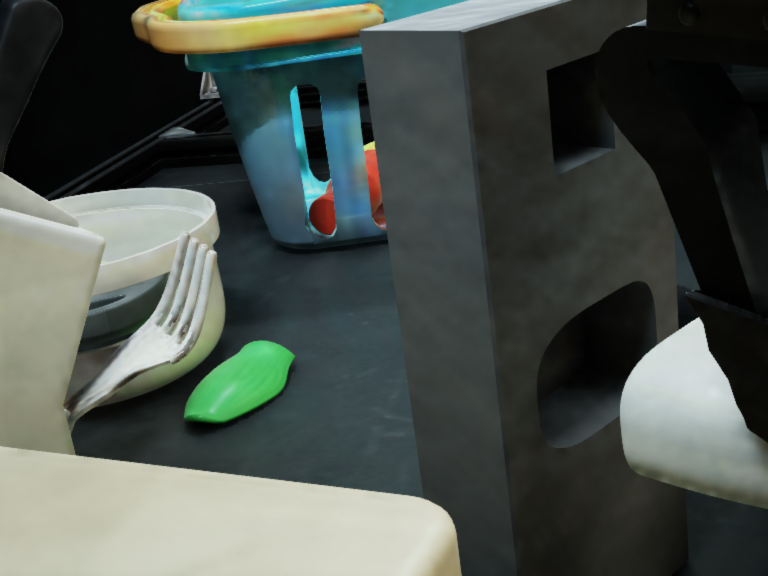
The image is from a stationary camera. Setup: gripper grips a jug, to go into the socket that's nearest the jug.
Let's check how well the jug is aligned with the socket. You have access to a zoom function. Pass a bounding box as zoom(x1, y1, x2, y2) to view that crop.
zoom(448, 190, 768, 510)
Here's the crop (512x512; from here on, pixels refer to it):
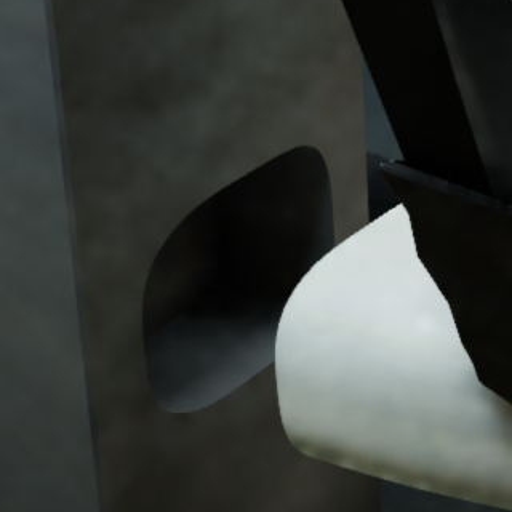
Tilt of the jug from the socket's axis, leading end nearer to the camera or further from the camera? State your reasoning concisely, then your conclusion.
Leading end at [363, 323]
10 mm back along its center line: [431, 338]
If it were straight, that would be at [432, 340]
The difference has a component of 1.3 px nearer to the camera
At about 3.63 px/mm, that's 1.3 / 3.63 = 0.4 mm
Its tail end leans asin(0.4 / 10) = 2° that way, so its leading end points further from the camera
Answer: Further
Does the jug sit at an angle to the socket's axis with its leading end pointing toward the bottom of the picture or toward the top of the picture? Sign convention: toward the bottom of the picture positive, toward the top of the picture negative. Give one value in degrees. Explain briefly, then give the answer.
Leading end at [363, 323]
10 mm back along its center line: [431, 338]
If it were straight, that would be at [432, 340]
The difference has a component of 2.1 px toward the top of the picture
At about 7.83 px/mm, that's 2.1 / 7.83 = 0.3 mm
Its tail end leans asin(0.3 / 10) = 2° that way, so its leading end points toward the bottom of the picture
Answer: +2
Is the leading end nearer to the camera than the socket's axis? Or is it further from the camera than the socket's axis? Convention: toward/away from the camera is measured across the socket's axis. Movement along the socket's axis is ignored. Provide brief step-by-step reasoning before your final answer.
Leading end at [363, 323], socket at [244, 281]
Gap along the axis ≈ 18.7 mm
Pushed straight in, it lands at [244, 293]
Its miss has a component of 2.7 px further from the camera
Scale that way ≈ 3.91 px/mm
Offset = 2.7 / 3.91 = 0.7 mm
Answer: Further
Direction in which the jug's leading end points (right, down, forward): [-0.69, -0.13, 0.71]
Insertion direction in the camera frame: [-0.71, -0.16, 0.69]
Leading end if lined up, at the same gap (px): [363, 310]
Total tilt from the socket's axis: 2°
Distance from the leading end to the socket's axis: 1.8 mm
